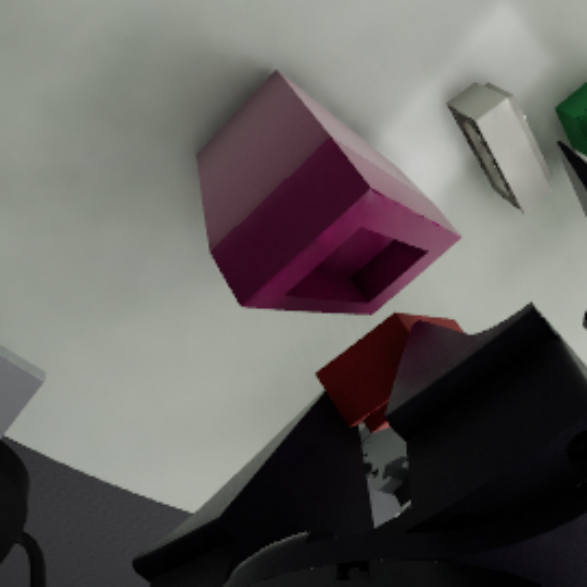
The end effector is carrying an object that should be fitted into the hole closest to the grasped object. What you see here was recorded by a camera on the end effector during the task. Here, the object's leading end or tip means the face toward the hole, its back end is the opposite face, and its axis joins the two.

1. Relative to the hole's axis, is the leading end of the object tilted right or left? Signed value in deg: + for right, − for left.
+2
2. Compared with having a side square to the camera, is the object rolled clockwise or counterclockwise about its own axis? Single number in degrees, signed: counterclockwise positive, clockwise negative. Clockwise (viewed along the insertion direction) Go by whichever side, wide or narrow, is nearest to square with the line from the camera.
+18
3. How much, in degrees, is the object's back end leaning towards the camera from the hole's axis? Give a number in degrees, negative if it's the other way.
+1
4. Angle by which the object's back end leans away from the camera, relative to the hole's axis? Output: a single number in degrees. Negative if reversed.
-1
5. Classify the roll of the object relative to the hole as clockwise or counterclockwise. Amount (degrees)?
clockwise, 1°
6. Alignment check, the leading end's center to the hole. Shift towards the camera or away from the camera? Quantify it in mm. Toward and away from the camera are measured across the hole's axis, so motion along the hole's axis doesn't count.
Hard to tell from this view: somewhere between 2.0 mm towards and 9.0 mm away. A closer look or another angle would help.
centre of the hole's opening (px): (365, 271)
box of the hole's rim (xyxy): [283, 226, 428, 303]
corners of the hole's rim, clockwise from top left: (283, 295), (361, 226), (428, 251), (368, 303)
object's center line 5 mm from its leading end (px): (401, 355)
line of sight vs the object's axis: 78°
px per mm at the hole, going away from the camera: 0.9
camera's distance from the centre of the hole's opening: 20.6 cm
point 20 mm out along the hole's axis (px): (397, 315)
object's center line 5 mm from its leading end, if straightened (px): (402, 355)
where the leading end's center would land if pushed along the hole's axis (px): (348, 281)
